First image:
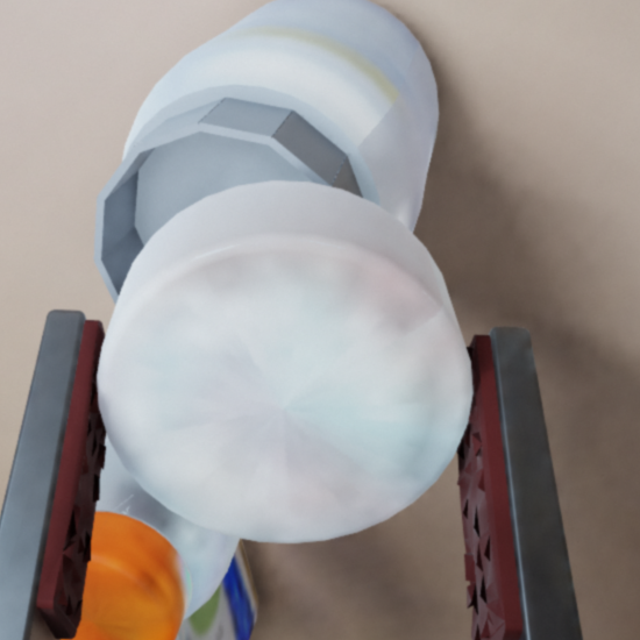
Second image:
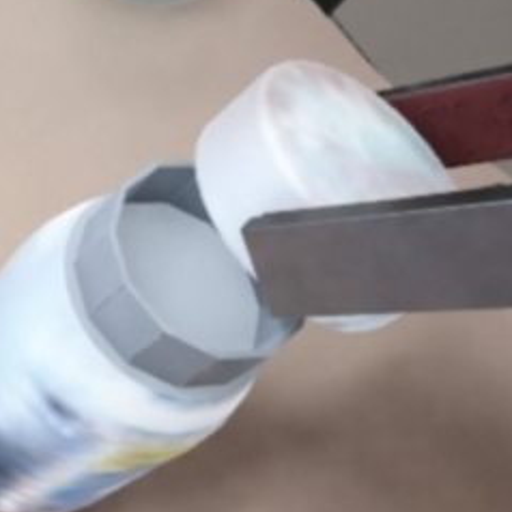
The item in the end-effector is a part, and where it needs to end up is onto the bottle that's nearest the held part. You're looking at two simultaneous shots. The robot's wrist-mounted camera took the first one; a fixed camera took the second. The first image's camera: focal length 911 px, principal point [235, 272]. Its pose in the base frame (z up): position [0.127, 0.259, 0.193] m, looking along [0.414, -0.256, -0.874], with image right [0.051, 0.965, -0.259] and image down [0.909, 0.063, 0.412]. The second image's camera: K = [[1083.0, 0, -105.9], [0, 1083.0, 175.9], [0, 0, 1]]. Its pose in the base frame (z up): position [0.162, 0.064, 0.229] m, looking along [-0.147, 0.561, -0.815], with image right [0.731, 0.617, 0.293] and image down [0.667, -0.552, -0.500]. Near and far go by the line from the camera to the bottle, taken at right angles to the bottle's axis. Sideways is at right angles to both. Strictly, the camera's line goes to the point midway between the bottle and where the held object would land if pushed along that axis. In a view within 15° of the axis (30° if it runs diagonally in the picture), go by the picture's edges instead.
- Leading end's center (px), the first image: [283, 331]
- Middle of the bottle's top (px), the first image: [218, 257]
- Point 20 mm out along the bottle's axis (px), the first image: [181, 312]
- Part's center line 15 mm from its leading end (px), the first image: [282, 387]
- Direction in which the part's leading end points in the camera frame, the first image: [0.05, -0.47, 0.88]
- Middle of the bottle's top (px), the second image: [211, 255]
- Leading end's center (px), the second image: [295, 219]
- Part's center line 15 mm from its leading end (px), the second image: [351, 177]
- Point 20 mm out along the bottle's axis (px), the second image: [268, 208]
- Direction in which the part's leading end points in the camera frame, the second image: [-0.46, 0.56, 0.69]
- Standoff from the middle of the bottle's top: 10.1 mm
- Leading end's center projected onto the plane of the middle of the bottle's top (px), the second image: [266, 242]
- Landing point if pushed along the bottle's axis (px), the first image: [296, 302]
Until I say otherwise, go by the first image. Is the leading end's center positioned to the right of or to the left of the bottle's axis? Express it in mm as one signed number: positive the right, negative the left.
14.8
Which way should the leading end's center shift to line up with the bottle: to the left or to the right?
Left
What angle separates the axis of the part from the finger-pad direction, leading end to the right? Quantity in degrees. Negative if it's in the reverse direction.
-1
